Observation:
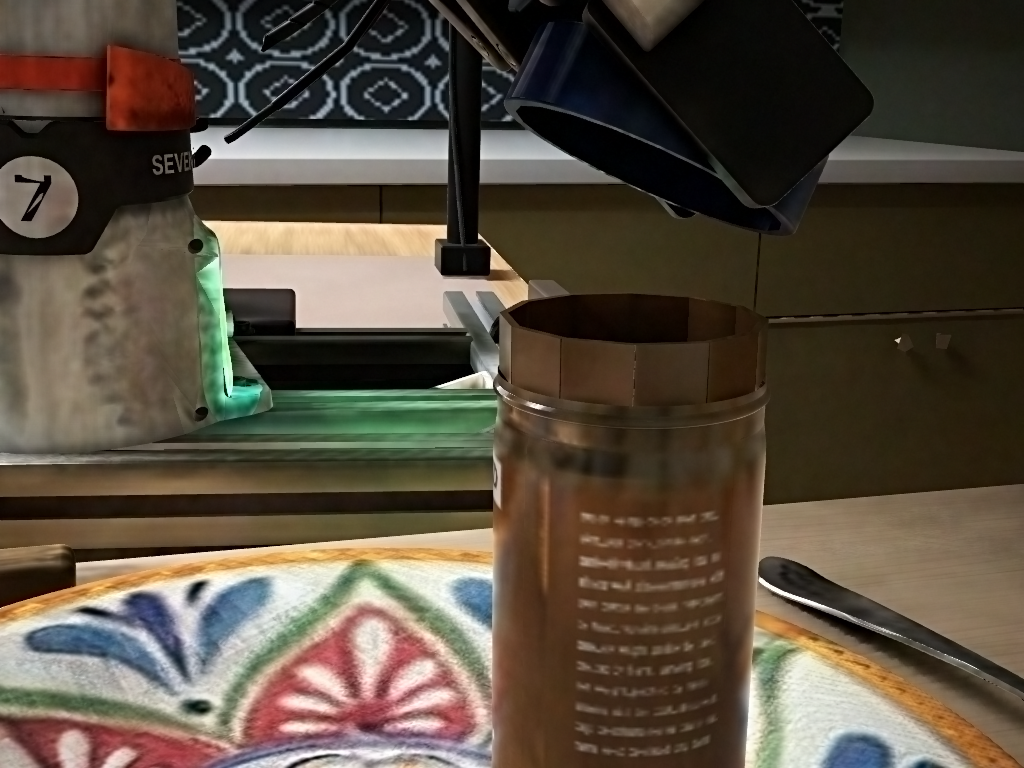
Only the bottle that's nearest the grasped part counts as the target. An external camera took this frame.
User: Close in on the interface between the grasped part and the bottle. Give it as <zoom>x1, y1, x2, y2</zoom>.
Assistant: <zoom>420, 10, 860, 450</zoom>
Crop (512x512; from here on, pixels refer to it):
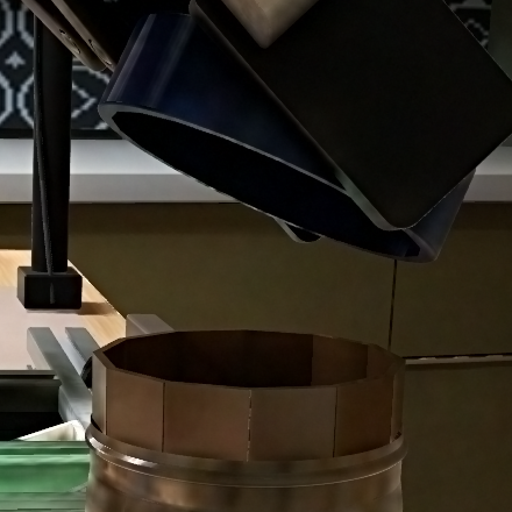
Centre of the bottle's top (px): (248, 353)
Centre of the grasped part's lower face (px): (264, 186)
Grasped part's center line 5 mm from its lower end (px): (279, 153)
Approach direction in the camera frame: [-0.02, 0.97, 0.25]
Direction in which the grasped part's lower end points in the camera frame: [-0.41, 0.91, 0.06]
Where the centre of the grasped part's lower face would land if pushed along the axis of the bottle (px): (255, 357)

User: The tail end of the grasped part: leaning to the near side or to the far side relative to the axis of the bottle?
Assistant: Far side

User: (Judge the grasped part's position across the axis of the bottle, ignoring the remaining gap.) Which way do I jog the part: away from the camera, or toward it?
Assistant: away

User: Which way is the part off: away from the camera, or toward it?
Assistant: toward

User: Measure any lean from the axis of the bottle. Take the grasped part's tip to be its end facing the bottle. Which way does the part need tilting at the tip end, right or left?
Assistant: Right
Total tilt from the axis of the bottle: 25.3 deg
